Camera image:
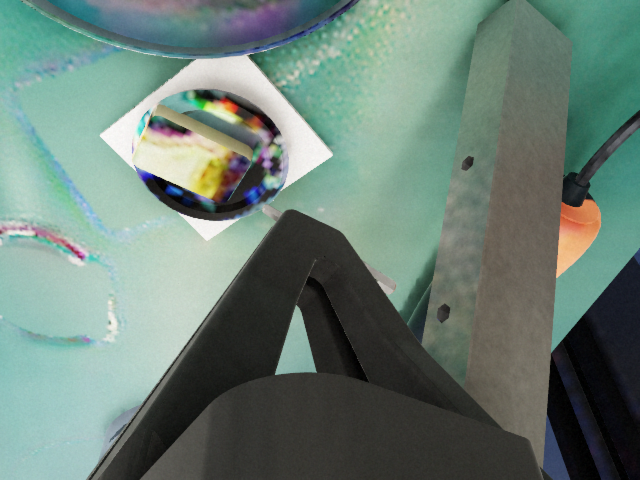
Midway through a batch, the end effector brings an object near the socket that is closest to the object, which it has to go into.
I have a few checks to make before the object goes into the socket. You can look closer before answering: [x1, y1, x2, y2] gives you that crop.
[330, 230, 470, 370]
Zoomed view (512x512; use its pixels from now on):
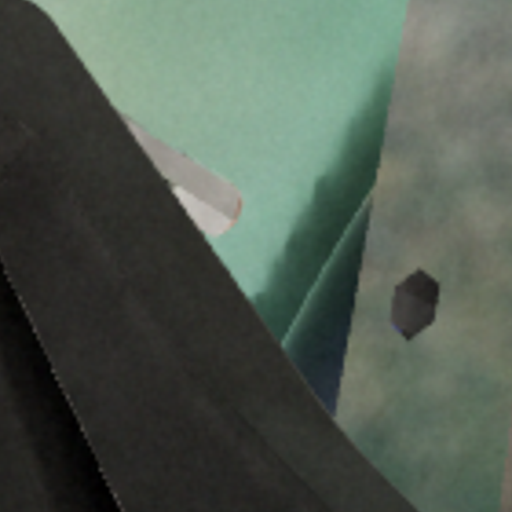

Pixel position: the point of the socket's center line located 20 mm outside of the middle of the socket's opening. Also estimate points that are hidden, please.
(171, 179)

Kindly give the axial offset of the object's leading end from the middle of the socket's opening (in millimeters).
14

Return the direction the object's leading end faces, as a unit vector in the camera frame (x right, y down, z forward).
[0.81, 0.51, 0.28]

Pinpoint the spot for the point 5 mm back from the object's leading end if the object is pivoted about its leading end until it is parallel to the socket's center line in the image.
(169, 182)

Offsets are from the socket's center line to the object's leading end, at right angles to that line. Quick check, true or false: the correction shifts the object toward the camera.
True

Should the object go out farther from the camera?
No

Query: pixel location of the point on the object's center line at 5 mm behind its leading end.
(168, 175)

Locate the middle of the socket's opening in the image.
(414, 304)

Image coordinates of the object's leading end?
(231, 214)

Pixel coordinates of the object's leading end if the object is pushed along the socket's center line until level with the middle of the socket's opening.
(391, 296)

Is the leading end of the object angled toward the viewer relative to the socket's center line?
Yes

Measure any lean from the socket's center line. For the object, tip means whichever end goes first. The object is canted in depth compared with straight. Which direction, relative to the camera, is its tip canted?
Toward the camera
